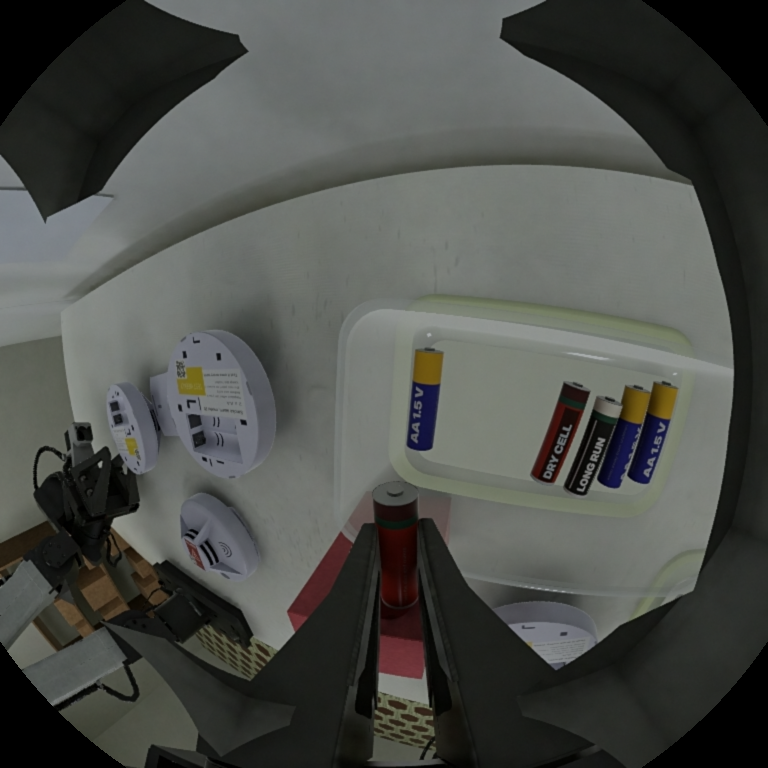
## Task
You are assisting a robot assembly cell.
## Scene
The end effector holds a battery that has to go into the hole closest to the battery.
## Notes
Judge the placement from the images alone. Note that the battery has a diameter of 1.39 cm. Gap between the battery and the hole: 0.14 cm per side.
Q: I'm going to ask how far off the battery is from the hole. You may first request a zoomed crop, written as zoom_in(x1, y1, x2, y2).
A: zoom_in(320, 480, 470, 630)
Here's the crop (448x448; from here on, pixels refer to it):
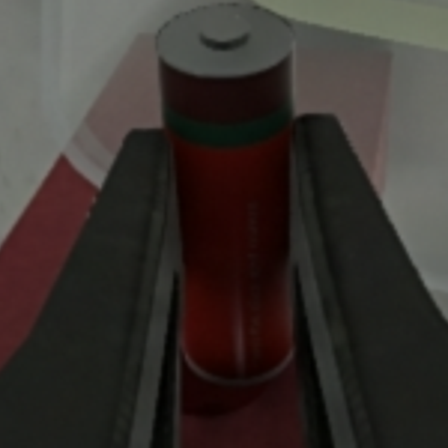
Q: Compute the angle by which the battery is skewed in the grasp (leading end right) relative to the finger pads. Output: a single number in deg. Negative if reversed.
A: 0
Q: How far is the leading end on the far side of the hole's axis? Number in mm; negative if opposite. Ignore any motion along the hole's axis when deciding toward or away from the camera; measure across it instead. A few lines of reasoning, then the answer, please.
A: Leading end at (238,346), hole at (205,366)
Gap along the axis ≈ 0.8 mm
Pushed straight in, it lands at (239,349)
Its miss has a component of 15.2 px farther from the camera
Scale that way ≈ 5.64 px/mm
Offset = 15.2 / 5.64 = 2.7 mm
Answer: 2.7
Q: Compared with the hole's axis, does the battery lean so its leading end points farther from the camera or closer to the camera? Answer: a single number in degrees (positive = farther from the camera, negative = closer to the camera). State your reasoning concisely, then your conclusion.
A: Leading end at (238,346)
50 mm back along its center line: (224,28)
If it were straight, that would be at (226,22)
The difference has a component of 5.7 px closer to the camera
At about 4.94 px/mm, that's 5.7 / 4.94 = 1.2 mm
Its tail end leans asin(1.2 / 50) = 1° that way, so its leading end points farther from the camera
Answer: 1
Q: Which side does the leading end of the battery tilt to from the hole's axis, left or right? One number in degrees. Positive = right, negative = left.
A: 0
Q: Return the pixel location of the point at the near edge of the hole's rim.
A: (207,417)
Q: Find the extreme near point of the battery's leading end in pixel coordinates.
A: (241,387)
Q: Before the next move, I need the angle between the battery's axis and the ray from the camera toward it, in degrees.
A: 39
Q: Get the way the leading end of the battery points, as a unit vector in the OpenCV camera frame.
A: [0.05, 0.97, 0.22]
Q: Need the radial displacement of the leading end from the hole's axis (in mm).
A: 5.0
